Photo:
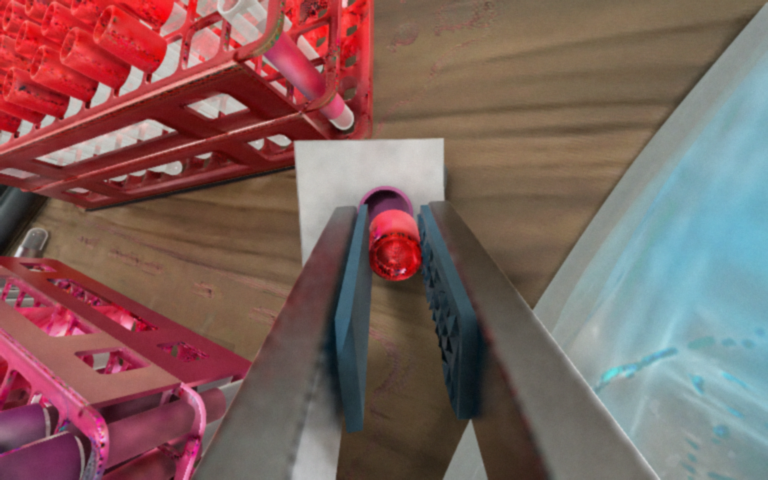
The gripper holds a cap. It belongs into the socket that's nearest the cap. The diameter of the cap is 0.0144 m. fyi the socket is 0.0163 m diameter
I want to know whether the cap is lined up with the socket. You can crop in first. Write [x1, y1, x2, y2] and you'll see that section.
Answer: [310, 180, 450, 320]
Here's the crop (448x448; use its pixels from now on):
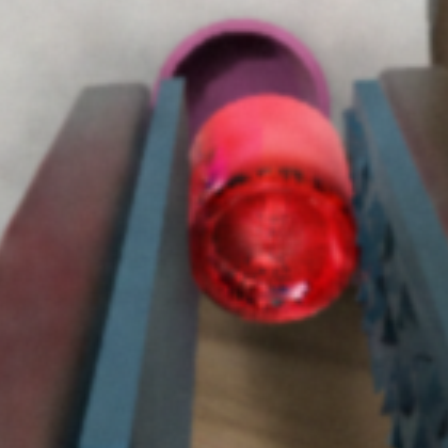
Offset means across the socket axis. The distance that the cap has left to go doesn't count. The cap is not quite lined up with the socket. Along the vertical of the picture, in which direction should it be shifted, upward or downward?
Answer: Upward
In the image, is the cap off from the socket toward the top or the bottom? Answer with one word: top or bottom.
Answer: bottom
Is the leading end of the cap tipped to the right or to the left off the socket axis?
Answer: Right
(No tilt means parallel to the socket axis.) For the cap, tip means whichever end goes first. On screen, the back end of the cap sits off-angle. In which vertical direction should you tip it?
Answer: Up
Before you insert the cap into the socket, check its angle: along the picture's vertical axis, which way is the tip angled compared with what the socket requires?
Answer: Up
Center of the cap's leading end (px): [267, 167]
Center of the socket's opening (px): [241, 110]
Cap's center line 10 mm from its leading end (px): [270, 216]
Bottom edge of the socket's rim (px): [241, 187]
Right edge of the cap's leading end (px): [345, 169]
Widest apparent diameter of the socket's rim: 158 px
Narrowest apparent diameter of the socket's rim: 154 px
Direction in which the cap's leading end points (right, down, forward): [-0.01, -0.43, 0.90]
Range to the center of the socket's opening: 11.4 cm
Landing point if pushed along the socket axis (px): [246, 148]
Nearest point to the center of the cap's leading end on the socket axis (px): [262, 123]
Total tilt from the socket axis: 18 degrees
